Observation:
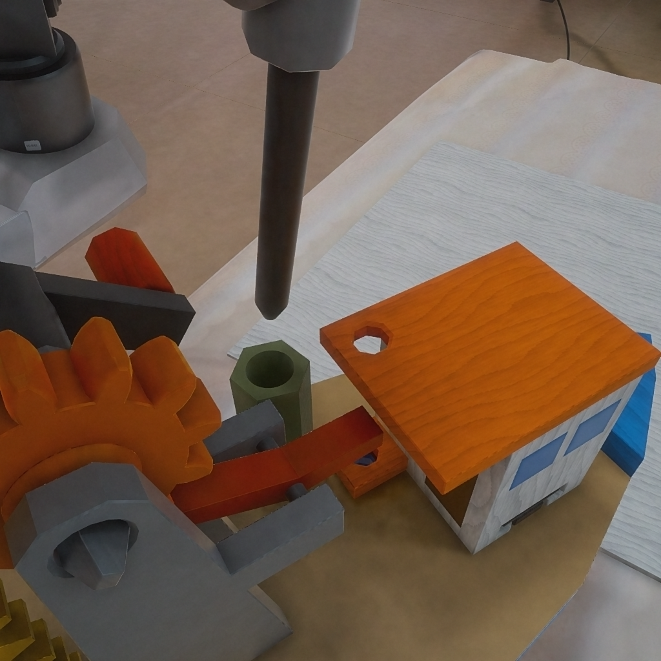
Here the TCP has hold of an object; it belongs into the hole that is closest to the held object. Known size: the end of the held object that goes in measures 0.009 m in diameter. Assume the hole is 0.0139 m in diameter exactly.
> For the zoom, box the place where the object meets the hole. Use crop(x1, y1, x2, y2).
crop(130, 160, 410, 440)
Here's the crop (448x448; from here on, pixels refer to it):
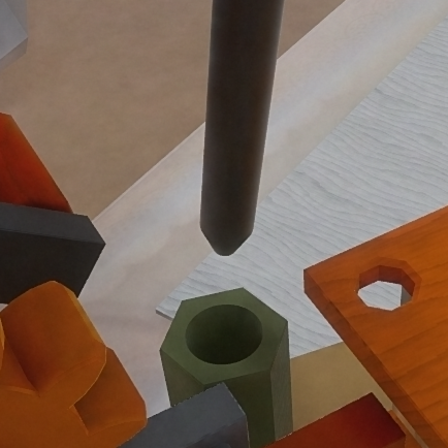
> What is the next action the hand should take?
Swing the object's upper end 7° left and 11° away from the camera, pivoting on its bottom. Move the object 1.8 mm left and 6.7 mm towards the camera. Then slide it straight in.
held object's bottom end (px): (224, 247)
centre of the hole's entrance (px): (224, 333)
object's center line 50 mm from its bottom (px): (245, 30)
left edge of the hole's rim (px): (185, 338)
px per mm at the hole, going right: 5.6
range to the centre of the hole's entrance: 17.5 cm
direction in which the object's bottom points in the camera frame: [-0.14, 0.54, 0.83]
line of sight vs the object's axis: 34°
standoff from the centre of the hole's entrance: 14.9 mm
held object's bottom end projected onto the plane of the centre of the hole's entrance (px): (231, 304)
